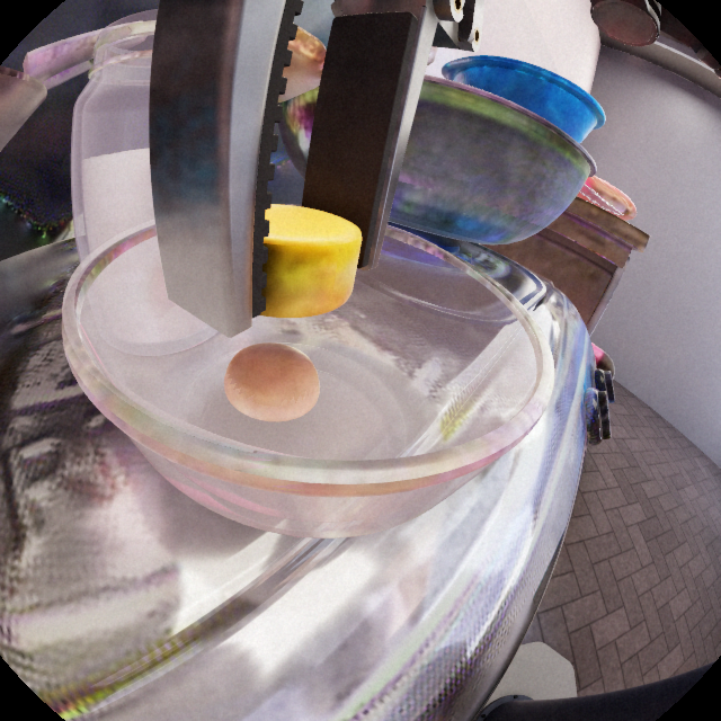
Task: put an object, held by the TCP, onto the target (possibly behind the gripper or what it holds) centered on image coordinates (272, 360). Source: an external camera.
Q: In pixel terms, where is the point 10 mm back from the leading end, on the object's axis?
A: (286, 238)

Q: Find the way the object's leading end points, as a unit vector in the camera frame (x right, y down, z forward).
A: [-0.22, 0.78, 0.59]

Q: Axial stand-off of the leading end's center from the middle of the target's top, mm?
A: 19.2 mm

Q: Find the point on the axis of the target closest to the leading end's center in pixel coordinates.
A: (277, 288)

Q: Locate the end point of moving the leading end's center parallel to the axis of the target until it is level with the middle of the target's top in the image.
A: (275, 351)

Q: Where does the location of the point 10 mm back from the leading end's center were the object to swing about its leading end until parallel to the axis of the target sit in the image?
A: (286, 238)

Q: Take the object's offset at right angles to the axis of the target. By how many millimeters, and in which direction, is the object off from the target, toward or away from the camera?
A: 3.6 mm away from the camera

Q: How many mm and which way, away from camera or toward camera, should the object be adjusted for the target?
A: 3.6 mm toward the camera.

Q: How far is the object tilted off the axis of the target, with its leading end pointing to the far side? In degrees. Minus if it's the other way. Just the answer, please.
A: 0.2

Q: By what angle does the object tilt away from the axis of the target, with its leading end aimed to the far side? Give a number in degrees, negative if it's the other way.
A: 0.2

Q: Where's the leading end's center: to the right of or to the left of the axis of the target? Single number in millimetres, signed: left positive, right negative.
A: -0.6

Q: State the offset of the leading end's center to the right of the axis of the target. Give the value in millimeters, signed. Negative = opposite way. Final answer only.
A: 0.6

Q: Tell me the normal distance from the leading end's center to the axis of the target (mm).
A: 3.6 mm
